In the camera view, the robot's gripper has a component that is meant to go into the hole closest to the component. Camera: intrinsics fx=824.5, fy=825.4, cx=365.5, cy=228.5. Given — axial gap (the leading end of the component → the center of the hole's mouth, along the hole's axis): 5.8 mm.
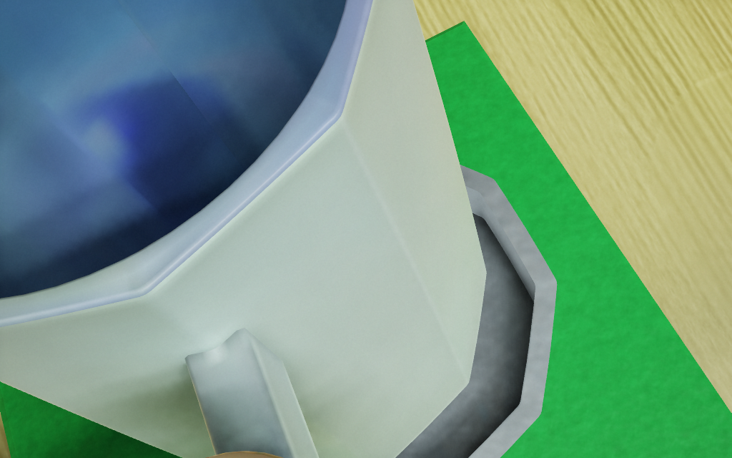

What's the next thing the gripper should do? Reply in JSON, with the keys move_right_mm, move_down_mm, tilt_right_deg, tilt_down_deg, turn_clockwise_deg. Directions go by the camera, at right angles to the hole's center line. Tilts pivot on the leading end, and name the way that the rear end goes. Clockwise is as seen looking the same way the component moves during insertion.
{"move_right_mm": 7.3, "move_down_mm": 1.2, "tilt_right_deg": 3, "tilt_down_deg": 2, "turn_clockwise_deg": 0}
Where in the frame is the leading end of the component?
[310, 307]
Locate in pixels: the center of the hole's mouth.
[346, 317]
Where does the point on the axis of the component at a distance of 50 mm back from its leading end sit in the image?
[225, 208]
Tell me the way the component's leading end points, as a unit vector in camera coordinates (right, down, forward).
[0.24, 0.43, 0.87]
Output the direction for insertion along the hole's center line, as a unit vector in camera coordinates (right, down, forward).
[0.19, 0.41, 0.89]
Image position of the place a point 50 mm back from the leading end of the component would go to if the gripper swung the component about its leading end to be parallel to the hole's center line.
[238, 215]
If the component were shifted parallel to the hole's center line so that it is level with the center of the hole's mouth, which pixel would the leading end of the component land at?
[316, 314]
